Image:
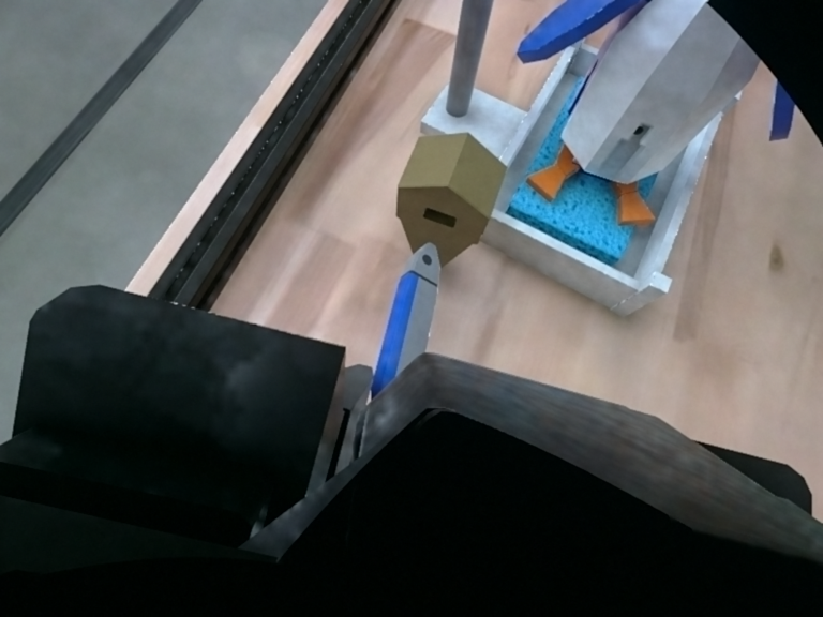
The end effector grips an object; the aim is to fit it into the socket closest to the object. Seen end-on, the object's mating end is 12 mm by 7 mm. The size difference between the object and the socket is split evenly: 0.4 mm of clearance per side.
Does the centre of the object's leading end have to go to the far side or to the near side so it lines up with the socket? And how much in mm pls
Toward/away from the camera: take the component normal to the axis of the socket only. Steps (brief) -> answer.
Leading end at [427, 247], socket at [439, 217]
Gap along the axis ≈ 16.3 mm
Pushed straight in, it lands at [442, 209]
Its miss has a component of 8.4 px to the near side
Scale that way ≈ 1.47 px/mm
Offset = 8.4 / 1.47 = 5.7 mm
Final answer: far side, 5.7 mm

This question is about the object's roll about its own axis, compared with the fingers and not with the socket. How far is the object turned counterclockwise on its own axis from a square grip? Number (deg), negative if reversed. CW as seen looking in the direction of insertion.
-22

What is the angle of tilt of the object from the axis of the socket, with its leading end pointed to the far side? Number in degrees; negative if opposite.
12

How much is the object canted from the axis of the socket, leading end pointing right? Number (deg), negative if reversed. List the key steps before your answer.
Leading end at [427, 247]
30 mm back along its center line: [410, 320]
If it were straight, that would be at [398, 324]
The difference has a component of 10.2 px right
At about 3.11 px/mm, that's 10.2 / 3.11 = 3.3 mm
Its back end leans asin(3.3 / 30) = 6° that way, so its leading end points left
Final answer: -6

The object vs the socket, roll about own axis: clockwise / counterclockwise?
clockwise

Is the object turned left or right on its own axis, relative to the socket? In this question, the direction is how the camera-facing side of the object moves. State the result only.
right

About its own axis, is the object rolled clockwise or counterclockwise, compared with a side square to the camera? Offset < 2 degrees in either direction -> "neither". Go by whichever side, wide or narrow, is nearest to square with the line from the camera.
clockwise
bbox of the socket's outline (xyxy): [422, 206, 457, 228]
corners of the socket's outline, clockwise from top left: [424, 206], [457, 217], [453, 228], [422, 217]
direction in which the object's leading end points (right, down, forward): [0.20, -0.85, 0.50]
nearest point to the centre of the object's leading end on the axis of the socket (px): [425, 254]
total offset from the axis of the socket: 5.7 mm
